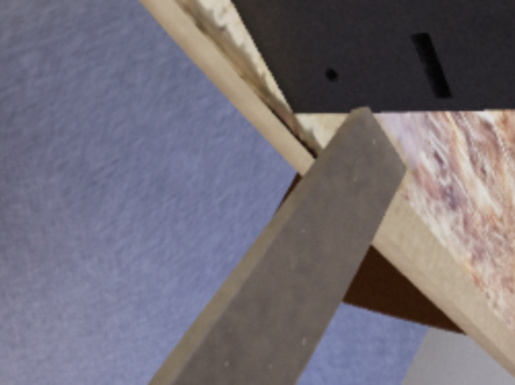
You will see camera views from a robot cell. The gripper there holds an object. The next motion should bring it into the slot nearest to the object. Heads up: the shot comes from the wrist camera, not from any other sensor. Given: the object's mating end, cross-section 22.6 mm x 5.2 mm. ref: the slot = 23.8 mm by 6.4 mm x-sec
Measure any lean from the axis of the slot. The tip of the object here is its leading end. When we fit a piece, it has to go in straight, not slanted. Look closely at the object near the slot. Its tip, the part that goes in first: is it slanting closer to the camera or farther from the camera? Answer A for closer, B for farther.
B
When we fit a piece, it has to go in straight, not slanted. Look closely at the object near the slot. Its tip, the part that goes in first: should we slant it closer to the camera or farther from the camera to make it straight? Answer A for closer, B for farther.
A
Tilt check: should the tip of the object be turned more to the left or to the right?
right
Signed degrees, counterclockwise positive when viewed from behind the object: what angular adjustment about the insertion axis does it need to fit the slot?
-8
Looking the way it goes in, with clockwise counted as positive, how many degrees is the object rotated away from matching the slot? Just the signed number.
-8
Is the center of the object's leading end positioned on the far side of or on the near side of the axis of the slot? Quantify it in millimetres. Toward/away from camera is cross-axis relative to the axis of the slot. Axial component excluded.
0 mm
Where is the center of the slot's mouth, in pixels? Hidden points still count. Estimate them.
(432, 67)
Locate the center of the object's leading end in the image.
(380, 139)
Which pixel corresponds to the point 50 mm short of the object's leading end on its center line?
(286, 296)
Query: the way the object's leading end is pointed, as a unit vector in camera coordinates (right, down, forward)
[0.44, -0.58, 0.68]
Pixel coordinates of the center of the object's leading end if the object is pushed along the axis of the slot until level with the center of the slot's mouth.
(431, 67)
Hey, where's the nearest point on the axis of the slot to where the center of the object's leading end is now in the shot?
(380, 139)
